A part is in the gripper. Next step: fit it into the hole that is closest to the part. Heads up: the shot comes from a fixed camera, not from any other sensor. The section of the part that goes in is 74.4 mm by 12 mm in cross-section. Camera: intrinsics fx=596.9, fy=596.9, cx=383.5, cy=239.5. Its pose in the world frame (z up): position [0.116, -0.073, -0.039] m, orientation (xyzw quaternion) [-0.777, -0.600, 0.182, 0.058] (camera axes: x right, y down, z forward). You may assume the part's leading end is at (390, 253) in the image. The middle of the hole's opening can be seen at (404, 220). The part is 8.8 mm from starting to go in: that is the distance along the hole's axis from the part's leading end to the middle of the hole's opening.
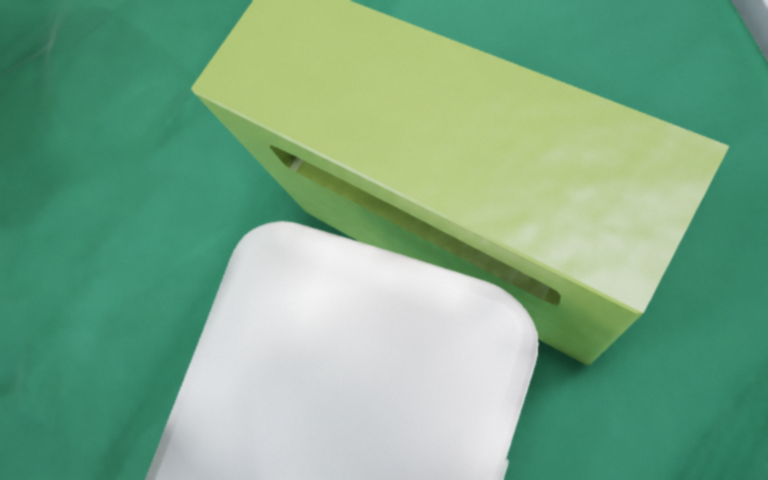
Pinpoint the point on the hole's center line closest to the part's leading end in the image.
(385, 252)

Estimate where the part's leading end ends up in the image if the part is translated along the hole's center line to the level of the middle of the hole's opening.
(410, 220)

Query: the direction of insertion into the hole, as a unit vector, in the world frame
[-0.72, 0.70, 0.00]

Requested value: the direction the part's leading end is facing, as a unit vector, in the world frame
[-0.83, 0.55, 0.09]

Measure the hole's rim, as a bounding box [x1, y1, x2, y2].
[270, 147, 560, 304]

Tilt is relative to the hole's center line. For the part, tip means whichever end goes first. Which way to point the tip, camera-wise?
Away from the camera.

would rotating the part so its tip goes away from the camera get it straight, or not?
yes

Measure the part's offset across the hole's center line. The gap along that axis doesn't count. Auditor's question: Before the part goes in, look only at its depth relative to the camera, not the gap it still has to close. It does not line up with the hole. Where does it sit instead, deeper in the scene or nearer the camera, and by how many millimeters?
Nearer the camera, 3.2 mm

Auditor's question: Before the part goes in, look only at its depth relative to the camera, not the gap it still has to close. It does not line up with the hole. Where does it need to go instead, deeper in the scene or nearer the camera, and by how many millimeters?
Deeper in the scene, 3.2 mm

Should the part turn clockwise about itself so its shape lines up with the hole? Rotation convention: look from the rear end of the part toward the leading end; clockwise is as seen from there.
Yes

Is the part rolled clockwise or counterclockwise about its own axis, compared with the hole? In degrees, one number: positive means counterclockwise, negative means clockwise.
+2

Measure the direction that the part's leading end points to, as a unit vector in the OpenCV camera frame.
[0.33, -0.94, 0.14]

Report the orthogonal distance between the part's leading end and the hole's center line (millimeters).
3.4 mm
